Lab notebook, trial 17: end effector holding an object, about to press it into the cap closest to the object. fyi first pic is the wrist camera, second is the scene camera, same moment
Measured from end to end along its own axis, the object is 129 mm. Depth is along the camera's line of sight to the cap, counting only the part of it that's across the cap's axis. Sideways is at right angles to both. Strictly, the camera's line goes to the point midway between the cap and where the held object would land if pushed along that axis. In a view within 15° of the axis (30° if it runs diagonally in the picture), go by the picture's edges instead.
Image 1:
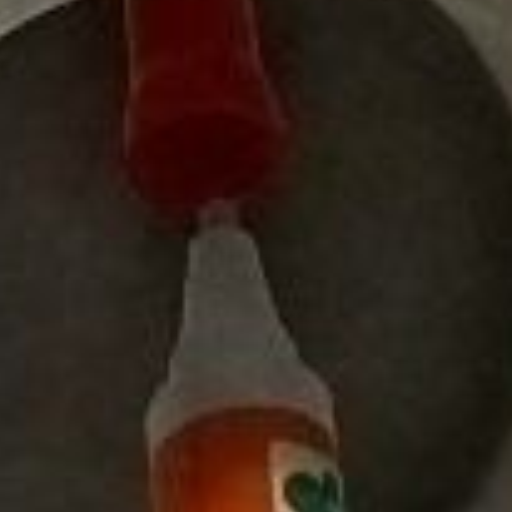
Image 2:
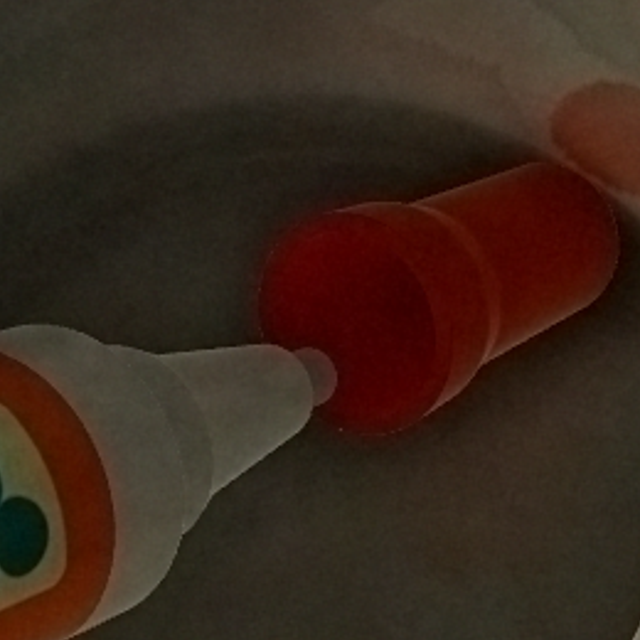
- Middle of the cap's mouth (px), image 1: (204, 159)
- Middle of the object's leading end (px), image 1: (217, 208)
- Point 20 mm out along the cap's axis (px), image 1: (223, 330)
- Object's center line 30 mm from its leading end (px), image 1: (242, 461)
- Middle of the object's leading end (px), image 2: (319, 372)
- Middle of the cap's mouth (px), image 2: (353, 325)
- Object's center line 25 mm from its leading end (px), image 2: (58, 473)
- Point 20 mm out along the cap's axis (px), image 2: (161, 414)
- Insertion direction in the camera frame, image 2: [0.43, -0.27, 0.86]
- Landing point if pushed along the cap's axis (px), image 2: (357, 354)
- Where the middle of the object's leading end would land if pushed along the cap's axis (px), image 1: (213, 171)

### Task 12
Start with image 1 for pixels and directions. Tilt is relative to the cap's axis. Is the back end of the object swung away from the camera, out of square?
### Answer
No

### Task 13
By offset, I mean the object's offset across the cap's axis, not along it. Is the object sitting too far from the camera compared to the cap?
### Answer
Yes

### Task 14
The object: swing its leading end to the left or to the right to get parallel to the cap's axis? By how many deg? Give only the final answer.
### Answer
Left, 0.3°

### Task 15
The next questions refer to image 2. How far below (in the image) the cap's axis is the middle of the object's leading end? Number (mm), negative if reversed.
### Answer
1.9

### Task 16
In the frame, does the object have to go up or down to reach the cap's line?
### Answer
It has to go up in the frame.

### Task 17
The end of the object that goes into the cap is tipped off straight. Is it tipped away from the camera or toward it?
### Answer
away
